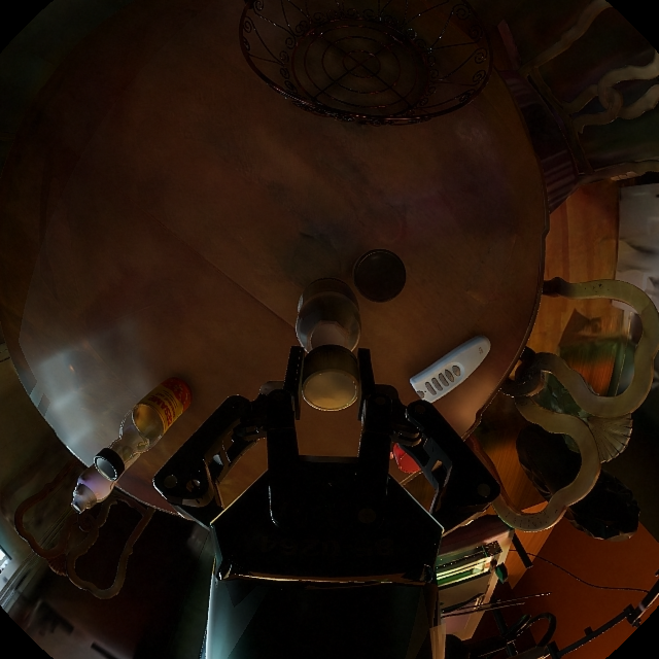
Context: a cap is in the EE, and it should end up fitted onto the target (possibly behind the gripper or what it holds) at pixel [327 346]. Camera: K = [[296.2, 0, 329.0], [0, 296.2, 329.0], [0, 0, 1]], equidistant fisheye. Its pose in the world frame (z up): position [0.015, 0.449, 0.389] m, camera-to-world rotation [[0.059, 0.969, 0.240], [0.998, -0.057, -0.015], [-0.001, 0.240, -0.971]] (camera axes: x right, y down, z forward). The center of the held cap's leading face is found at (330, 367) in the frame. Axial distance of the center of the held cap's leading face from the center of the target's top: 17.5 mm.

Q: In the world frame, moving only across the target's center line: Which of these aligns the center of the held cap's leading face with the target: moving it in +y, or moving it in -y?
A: -y
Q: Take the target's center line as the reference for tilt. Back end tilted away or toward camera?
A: away
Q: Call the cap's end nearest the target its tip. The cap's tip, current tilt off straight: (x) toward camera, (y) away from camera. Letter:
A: x
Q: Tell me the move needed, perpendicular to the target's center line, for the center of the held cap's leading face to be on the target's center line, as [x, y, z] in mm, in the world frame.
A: [-7.6, -1.5, 0.0]
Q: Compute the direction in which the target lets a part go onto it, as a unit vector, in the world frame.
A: [0.00, 0.00, -1.00]
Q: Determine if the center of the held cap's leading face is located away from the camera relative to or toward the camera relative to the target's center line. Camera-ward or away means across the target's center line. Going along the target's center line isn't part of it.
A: away
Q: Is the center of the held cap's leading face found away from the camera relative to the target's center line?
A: yes
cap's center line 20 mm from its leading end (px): (330, 391)
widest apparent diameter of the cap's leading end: 56 px
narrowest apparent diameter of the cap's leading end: 44 px
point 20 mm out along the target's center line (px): (326, 356)
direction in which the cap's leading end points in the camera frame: [-0.01, -0.54, 0.84]
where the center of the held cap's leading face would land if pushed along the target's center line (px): (330, 357)
